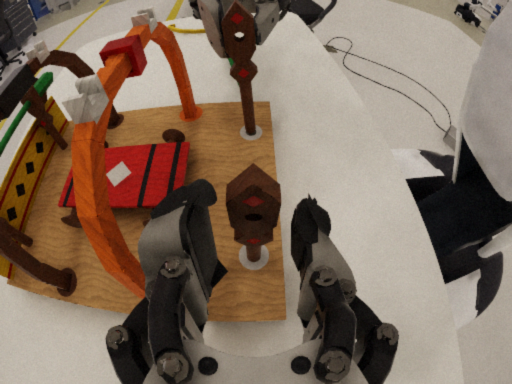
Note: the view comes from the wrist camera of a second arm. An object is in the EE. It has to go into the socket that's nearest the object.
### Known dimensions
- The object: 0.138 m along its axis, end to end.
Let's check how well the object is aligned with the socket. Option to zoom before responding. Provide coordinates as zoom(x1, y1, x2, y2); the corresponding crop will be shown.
zoom(210, 70, 310, 170)
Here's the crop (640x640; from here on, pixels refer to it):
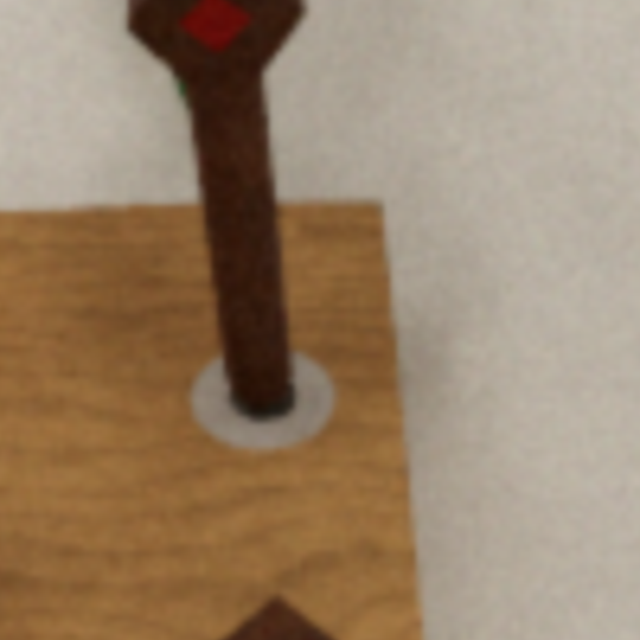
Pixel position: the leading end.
[261, 389]
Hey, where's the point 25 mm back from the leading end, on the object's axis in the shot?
[247, 274]
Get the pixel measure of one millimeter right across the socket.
6.0
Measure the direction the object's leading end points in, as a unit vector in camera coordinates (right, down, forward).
[0.07, 0.53, 0.85]
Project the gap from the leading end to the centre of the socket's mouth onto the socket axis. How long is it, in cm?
0.2 cm
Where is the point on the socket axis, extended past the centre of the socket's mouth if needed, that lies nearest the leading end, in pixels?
[263, 388]
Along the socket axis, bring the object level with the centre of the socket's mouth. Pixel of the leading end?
[261, 397]
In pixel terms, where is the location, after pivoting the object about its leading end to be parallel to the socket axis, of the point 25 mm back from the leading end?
[259, 277]
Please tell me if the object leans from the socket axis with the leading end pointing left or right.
Right
